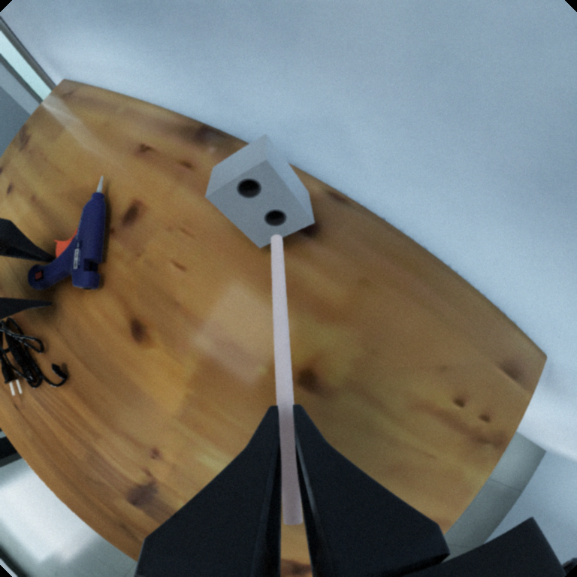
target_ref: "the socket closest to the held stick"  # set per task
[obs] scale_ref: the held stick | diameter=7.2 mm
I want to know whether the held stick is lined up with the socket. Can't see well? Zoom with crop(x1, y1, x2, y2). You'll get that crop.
crop(220, 180, 330, 290)
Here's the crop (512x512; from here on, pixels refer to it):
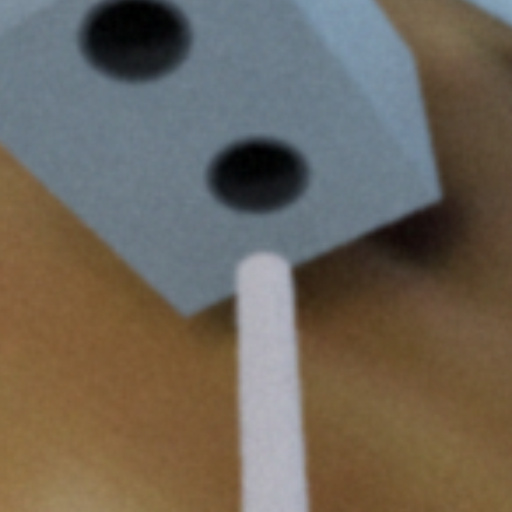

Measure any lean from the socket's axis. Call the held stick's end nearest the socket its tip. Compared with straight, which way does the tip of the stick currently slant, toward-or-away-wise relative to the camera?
Away from the camera

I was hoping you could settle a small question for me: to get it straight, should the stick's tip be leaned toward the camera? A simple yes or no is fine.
Yes

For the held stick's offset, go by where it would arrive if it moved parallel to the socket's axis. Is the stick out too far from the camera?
No

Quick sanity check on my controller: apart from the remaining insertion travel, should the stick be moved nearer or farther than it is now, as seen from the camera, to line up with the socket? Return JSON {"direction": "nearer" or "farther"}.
{"direction": "farther"}

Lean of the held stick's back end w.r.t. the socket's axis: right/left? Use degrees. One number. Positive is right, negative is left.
-0.3

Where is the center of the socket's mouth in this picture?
(258, 176)

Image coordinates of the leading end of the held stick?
(263, 270)

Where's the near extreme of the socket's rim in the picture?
(256, 143)

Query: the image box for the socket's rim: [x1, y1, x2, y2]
[214, 143, 301, 208]

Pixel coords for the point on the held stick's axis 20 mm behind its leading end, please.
(268, 380)

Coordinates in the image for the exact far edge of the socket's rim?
(259, 208)

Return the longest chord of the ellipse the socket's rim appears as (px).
87

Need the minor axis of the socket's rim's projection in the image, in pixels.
64

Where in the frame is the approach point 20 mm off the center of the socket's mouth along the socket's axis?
(262, 270)

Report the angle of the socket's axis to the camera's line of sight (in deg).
41.4

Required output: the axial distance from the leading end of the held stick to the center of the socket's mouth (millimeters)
27.6

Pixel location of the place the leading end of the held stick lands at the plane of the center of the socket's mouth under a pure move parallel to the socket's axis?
(257, 138)

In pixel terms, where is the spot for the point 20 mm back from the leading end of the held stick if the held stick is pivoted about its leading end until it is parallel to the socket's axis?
(270, 387)
